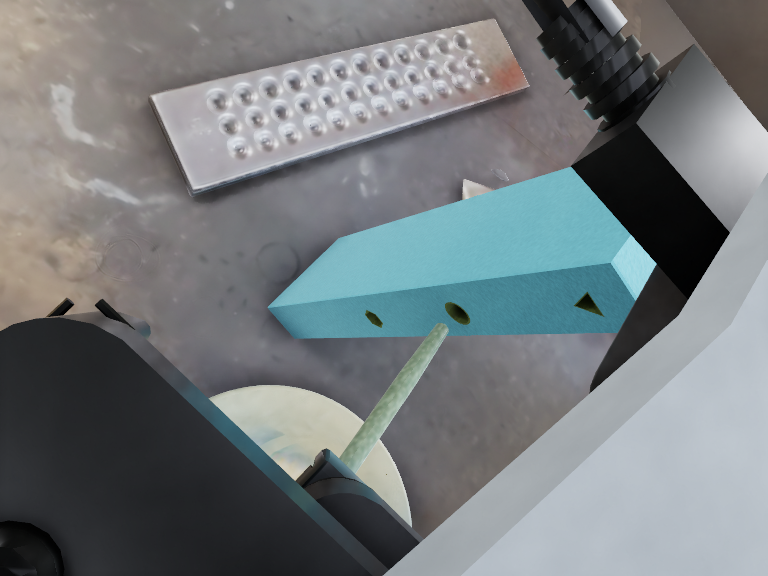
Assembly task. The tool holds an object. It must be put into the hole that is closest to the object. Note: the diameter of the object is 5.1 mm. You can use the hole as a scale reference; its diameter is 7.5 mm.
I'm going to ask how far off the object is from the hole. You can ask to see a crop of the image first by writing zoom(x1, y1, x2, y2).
zoom(350, 280, 480, 410)
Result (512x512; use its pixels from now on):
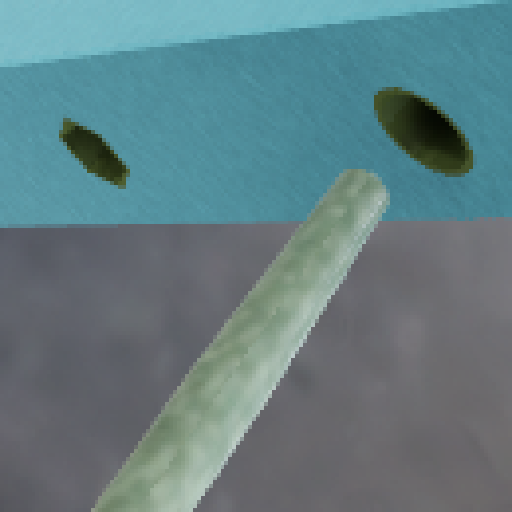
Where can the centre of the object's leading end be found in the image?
(369, 181)
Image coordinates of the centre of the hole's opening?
(423, 132)
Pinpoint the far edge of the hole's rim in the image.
(407, 150)
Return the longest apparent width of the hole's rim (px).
106 px
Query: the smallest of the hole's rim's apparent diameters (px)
49 px
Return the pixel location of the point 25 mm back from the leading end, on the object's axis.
(201, 424)
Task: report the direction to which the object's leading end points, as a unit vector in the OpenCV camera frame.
[0.49, -0.59, 0.64]
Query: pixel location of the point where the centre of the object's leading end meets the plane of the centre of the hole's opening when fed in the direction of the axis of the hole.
(413, 129)
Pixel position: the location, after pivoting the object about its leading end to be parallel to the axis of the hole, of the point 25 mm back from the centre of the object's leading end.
(150, 438)
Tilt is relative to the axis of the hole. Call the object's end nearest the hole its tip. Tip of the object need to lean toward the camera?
Yes
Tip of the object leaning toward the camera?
No
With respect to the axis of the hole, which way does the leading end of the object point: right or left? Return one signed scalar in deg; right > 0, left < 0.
-4.4
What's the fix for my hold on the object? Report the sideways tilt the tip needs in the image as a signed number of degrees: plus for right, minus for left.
4.4°
